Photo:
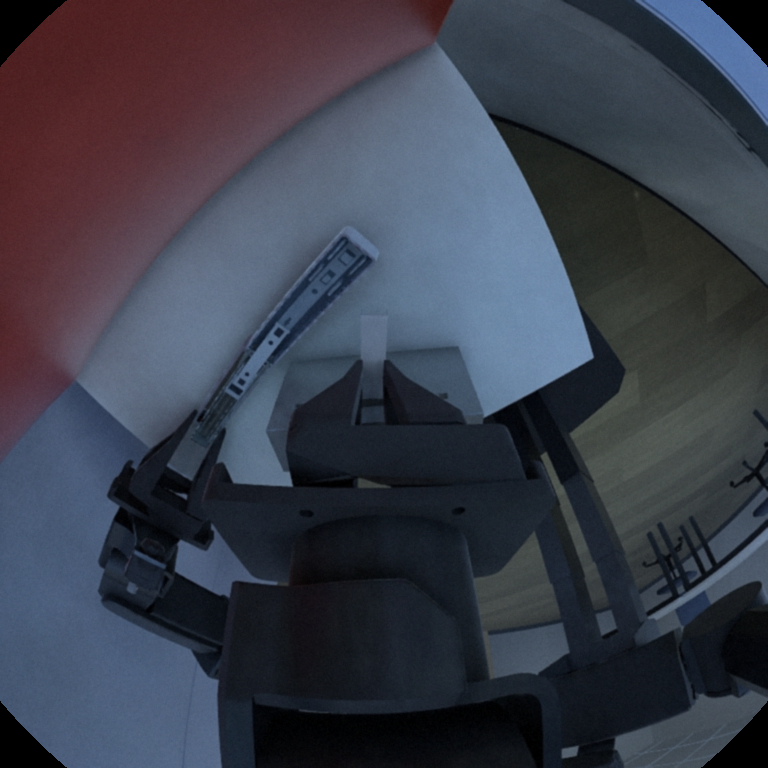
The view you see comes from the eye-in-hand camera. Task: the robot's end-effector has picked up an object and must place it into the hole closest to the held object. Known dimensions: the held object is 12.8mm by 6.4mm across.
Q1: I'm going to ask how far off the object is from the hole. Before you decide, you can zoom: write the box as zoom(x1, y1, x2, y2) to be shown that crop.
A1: zoom(310, 310, 440, 440)
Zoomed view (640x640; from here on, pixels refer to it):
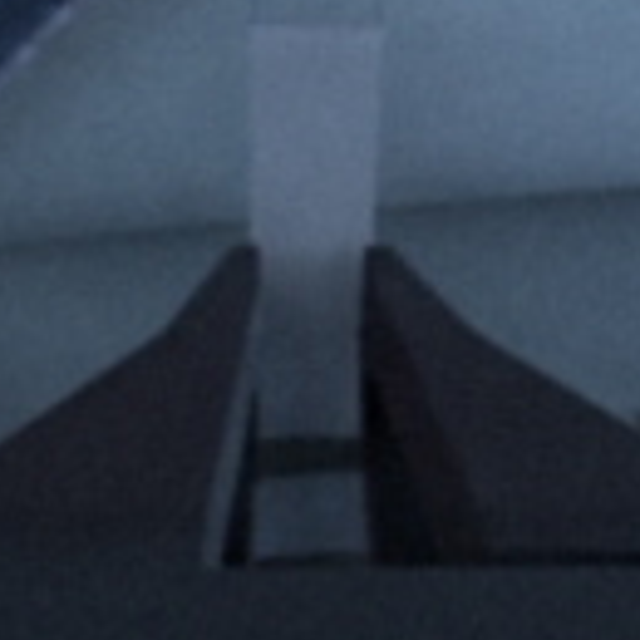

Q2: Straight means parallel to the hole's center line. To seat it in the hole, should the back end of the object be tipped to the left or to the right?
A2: left

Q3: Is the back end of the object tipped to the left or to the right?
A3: right
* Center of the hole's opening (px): [312, 454]
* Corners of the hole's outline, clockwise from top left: [254, 439], [371, 429], [373, 470], [252, 480]
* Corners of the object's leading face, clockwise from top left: [253, 400], [362, 402], [363, 436], [251, 434]
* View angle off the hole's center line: 51°
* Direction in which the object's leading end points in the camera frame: [-0.04, 0.80, 0.59]
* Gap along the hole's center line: 4 mm
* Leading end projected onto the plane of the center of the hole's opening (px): [311, 444]
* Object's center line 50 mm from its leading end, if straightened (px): [251, 22]
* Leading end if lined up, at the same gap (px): [308, 428]
